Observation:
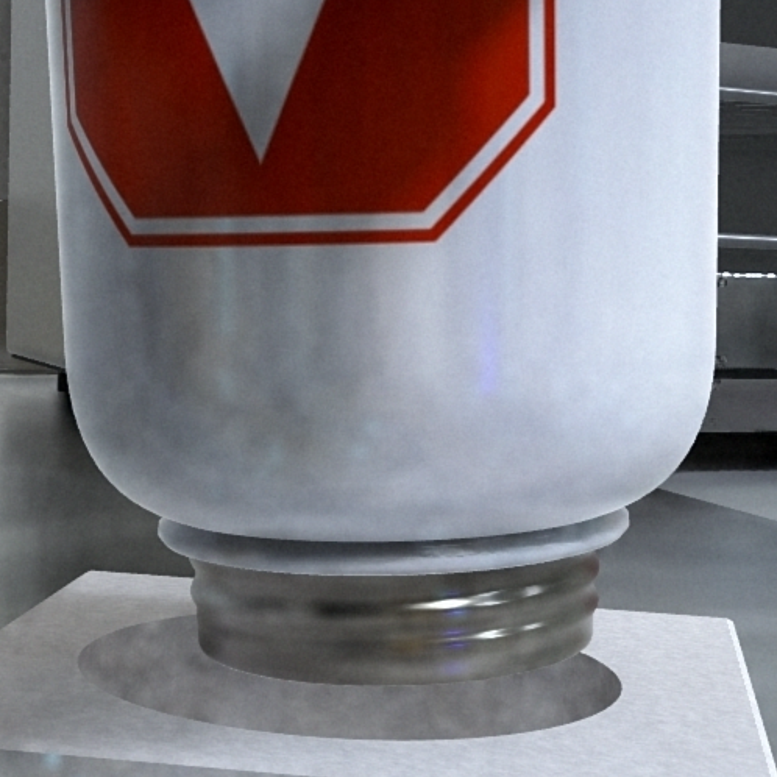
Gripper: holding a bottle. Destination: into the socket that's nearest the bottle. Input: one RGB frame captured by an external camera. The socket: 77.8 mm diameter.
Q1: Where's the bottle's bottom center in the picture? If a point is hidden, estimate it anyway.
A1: x=395, y=637
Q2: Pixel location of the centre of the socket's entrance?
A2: x=350, y=666
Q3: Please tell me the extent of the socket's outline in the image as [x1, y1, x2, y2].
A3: [77, 609, 621, 740]
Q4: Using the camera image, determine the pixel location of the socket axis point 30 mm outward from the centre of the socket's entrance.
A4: x=360, y=459
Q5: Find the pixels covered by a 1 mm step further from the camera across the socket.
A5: 1.6
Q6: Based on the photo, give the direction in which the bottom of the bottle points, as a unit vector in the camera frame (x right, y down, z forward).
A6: [0.03, 0.98, 0.20]
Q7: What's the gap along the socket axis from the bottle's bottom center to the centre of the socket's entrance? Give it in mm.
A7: 4 mm
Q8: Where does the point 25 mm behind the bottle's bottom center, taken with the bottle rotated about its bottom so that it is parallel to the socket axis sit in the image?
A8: x=404, y=467
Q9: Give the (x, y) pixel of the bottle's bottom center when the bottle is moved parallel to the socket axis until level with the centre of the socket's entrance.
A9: x=394, y=662
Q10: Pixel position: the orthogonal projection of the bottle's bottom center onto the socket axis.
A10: x=351, y=641
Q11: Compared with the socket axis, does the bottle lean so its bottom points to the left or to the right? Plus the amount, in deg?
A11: 4 degrees right
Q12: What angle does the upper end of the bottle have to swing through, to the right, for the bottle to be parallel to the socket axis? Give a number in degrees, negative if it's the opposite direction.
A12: 4
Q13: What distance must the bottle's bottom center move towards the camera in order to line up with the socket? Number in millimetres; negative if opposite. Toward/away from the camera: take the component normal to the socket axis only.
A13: 4
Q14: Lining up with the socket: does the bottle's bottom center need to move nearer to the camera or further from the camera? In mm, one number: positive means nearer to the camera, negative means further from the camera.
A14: 4
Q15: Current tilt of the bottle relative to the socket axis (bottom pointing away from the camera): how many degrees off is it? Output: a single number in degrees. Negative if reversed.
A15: 1
